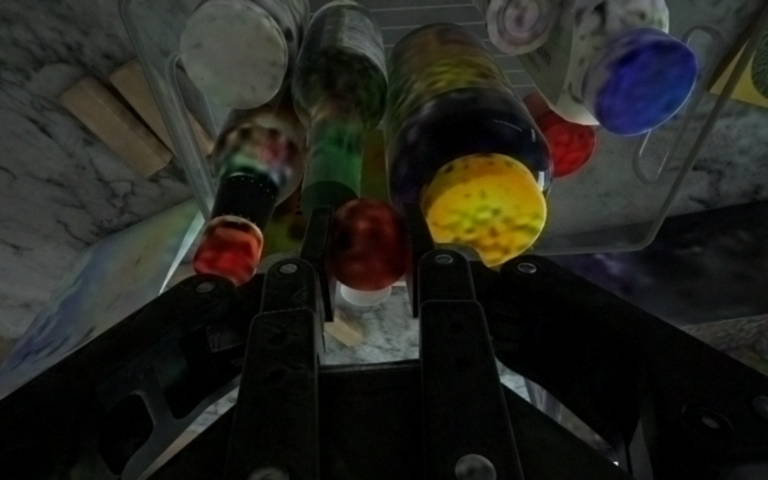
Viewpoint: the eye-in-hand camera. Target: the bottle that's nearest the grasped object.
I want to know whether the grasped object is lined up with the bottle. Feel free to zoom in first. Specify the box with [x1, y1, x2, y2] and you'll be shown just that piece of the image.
[250, 110, 450, 310]
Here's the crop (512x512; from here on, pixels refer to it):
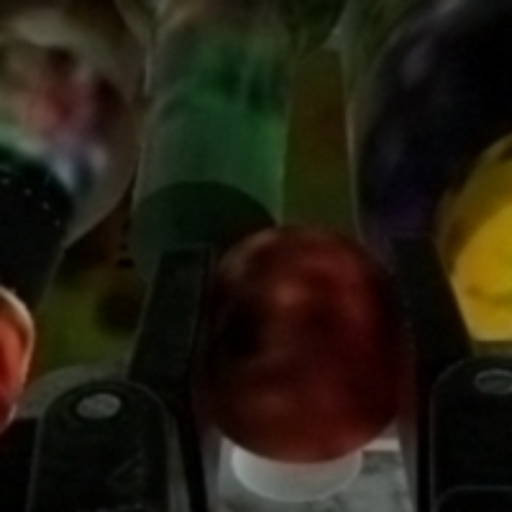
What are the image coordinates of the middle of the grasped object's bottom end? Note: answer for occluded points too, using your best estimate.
[299, 303]
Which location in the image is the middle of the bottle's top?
[205, 245]
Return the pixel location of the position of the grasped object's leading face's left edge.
[205, 300]
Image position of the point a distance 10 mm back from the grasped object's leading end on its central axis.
[300, 350]
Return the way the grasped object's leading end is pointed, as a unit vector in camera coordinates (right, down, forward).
[-0.05, -0.60, 0.80]
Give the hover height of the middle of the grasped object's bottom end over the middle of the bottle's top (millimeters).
9.7
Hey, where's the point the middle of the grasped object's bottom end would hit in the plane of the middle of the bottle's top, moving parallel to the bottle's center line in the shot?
[298, 258]
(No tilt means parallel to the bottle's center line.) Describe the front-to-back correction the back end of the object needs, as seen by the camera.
Leaning away from the camera
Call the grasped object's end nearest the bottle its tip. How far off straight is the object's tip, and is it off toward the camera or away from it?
5°, away from the camera
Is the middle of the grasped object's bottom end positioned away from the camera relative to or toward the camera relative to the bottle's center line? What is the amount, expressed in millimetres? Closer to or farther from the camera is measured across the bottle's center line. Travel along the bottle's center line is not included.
1.5 mm away
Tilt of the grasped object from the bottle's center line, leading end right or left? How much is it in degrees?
0°
